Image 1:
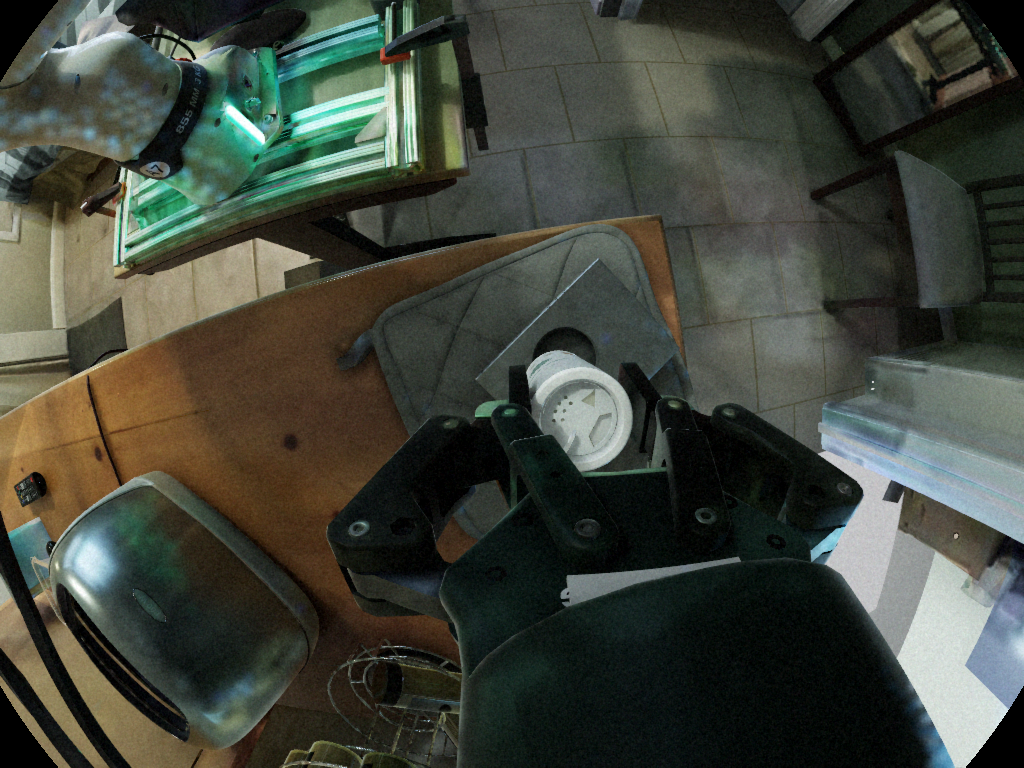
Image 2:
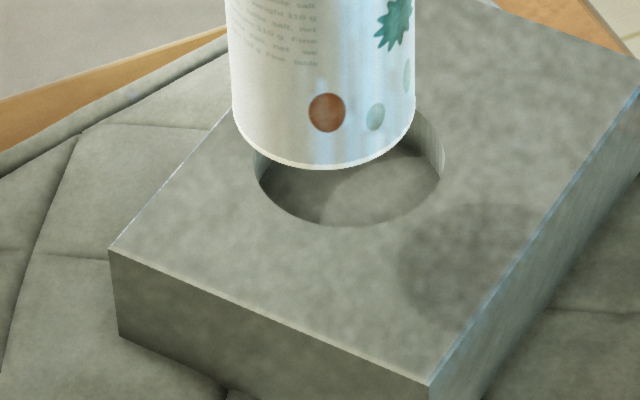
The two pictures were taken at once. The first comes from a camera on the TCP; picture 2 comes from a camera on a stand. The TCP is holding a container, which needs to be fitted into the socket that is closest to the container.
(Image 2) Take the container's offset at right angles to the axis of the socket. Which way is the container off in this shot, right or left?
It's off to the left.

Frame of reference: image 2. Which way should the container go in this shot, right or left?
It should go right.

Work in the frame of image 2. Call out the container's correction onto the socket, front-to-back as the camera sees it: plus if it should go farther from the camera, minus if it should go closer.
+12.9 mm
